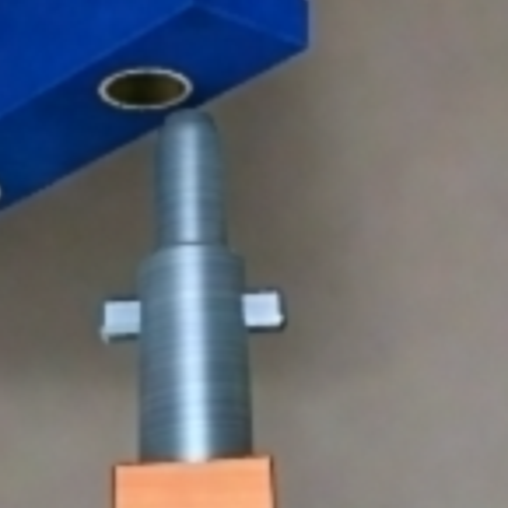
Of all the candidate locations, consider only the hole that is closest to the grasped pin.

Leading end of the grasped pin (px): [188, 118]
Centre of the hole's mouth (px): [145, 89]
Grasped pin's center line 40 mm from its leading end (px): [196, 466]
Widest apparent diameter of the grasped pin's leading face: 55 px
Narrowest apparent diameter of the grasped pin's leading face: 25 px
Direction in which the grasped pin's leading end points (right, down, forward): [-0.05, -0.81, 0.59]
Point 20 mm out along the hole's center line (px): [148, 253]
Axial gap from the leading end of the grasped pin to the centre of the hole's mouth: 3.1 mm
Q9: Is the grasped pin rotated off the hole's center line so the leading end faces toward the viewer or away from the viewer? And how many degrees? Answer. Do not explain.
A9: Away, 2.4 degrees
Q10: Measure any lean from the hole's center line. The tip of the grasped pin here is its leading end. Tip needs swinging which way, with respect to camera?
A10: Toward the camera.
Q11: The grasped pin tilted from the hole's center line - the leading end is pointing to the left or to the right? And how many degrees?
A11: Right, 0.7 degrees
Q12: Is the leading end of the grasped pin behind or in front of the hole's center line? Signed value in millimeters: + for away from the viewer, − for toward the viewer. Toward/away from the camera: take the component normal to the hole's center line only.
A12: 1.8
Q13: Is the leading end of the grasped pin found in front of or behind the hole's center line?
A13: Behind
